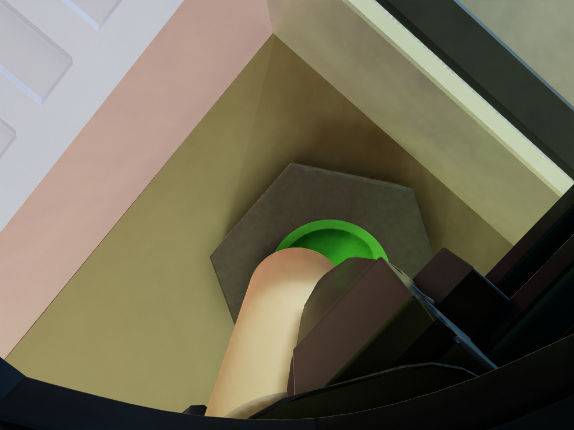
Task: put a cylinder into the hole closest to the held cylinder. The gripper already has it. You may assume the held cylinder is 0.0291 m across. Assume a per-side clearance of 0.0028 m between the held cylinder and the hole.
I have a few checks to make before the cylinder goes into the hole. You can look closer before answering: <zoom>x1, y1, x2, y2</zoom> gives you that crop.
<zoom>160, 150, 440, 430</zoom>
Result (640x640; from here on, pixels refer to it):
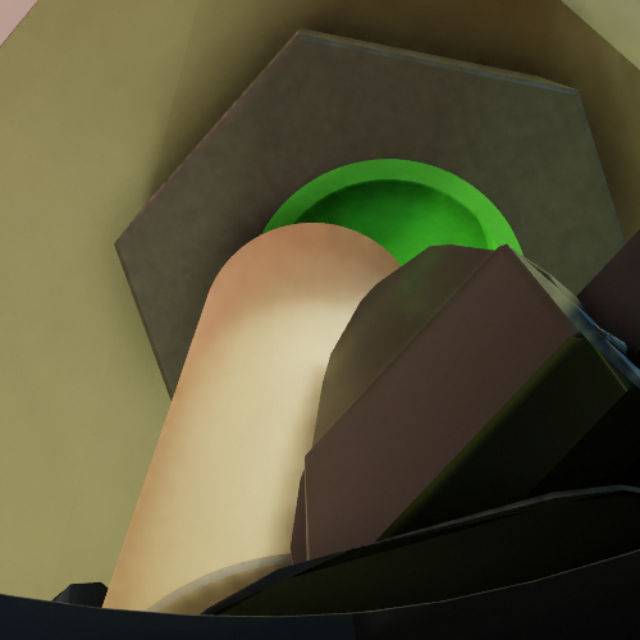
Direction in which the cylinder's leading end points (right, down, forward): [0.01, -0.13, 0.99]

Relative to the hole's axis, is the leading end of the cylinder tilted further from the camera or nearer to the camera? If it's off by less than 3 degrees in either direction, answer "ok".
ok
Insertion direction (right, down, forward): [0.02, -0.13, 0.99]
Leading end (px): (312, 331)
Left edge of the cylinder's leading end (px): (202, 345)
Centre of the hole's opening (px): (387, 299)
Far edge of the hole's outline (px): (402, 415)
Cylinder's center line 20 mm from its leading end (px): (313, 382)
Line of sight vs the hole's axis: 16 degrees
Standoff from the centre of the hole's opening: 13.5 mm
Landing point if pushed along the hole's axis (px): (312, 304)
